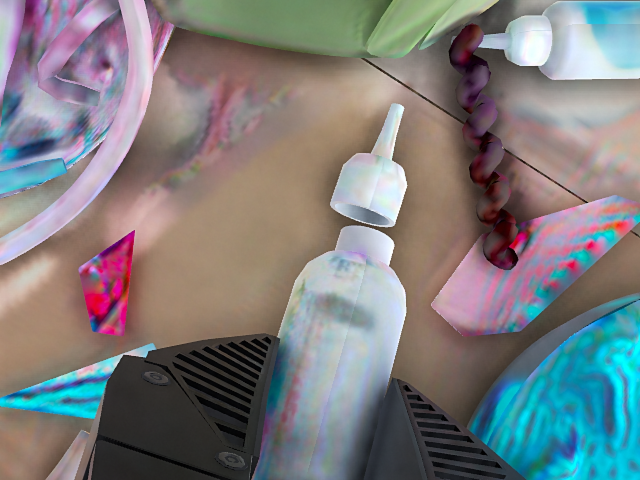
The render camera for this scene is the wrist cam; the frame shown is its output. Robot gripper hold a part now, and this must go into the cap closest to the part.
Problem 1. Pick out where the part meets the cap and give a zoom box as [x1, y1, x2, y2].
[230, 110, 510, 390]
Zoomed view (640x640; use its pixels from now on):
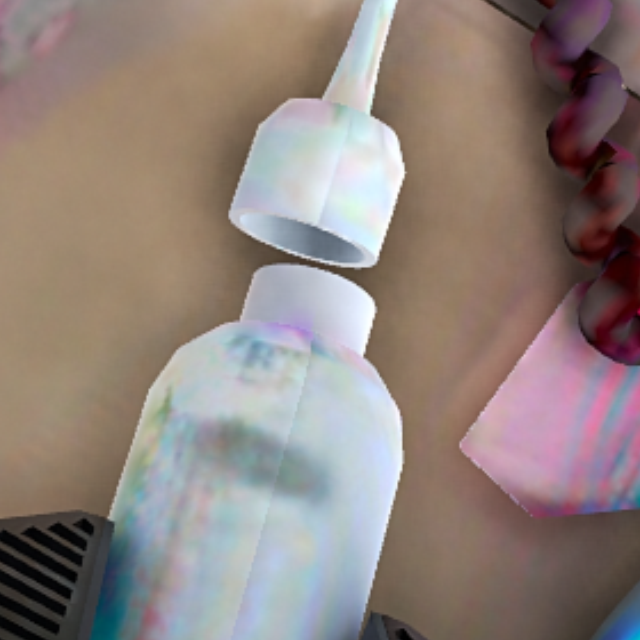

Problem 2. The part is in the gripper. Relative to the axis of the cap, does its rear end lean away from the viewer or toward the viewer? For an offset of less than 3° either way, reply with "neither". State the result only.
toward

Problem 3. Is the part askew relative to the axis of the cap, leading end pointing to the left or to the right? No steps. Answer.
left

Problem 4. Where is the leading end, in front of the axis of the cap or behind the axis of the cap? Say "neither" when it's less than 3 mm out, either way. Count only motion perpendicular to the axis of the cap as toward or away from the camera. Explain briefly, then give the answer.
Leading end at [313, 294], cap at [302, 238]
Gap along the axis ≈ 8.0 mm
Pushed straight in, it lands at [333, 234]
Its miss has a component of 14.0 px toward the viewer
Scale that way ≈ 1.89 px/mm
Offset = 14.0 / 1.89 = 7.4 mm
Answer: in front
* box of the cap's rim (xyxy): [239, 213, 365, 263]
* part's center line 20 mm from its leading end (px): [270, 444]
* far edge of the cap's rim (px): [298, 253]
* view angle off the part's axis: 67°
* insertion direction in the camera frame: [0.31, -0.93, 0.18]
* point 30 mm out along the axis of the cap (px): [228, 462]
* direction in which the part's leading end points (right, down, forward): [0.28, -0.88, 0.38]
